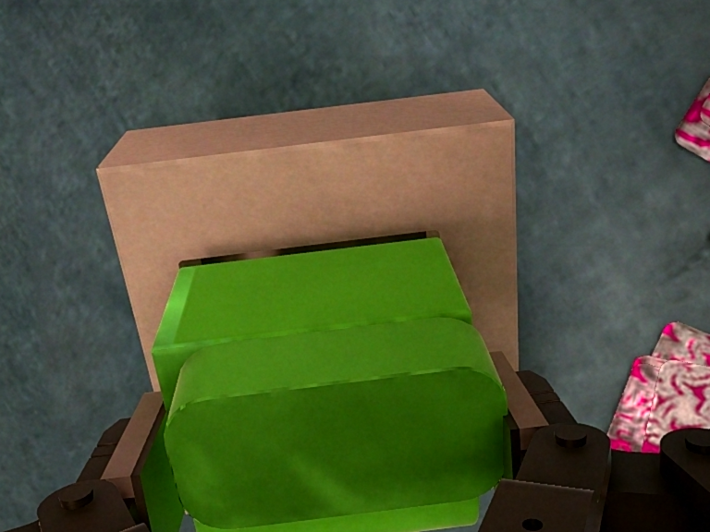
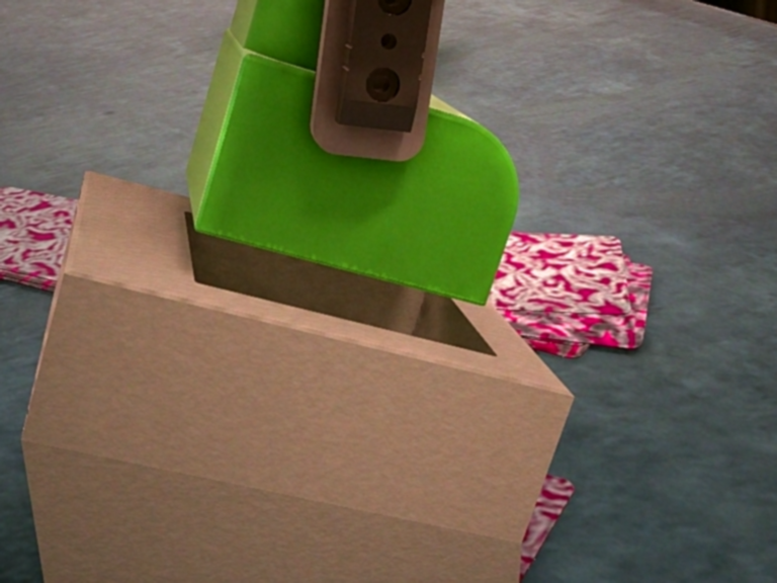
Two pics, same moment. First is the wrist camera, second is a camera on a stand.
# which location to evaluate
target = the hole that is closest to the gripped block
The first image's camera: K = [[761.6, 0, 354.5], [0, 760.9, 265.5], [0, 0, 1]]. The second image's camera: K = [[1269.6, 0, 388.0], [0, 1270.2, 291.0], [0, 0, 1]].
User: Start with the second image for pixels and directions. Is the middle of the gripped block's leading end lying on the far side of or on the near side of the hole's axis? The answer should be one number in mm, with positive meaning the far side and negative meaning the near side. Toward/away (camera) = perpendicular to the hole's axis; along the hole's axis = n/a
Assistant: -0.5
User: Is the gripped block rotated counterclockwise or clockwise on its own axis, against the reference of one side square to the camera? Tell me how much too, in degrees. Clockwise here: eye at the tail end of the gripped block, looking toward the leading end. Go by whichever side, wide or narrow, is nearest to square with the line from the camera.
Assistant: 11° counterclockwise
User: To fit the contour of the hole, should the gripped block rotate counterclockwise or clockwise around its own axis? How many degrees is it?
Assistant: 0°
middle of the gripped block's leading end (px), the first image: (325, 366)
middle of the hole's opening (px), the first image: (325, 360)
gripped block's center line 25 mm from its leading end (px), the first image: (328, 428)
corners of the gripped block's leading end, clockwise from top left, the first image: (177, 266), (440, 235), (453, 452), (225, 480)
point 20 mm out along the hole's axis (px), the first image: (327, 404)
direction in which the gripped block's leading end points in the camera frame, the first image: [-0.06, -0.42, 0.90]
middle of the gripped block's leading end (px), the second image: (324, 235)
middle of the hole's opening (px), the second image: (329, 278)
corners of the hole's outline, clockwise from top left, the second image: (184, 210), (433, 275), (498, 357), (194, 282)
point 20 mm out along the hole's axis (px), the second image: (355, 195)
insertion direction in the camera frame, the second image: [-0.30, 0.93, 0.22]
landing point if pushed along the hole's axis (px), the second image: (312, 273)
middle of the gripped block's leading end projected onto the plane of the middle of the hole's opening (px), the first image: (324, 347)
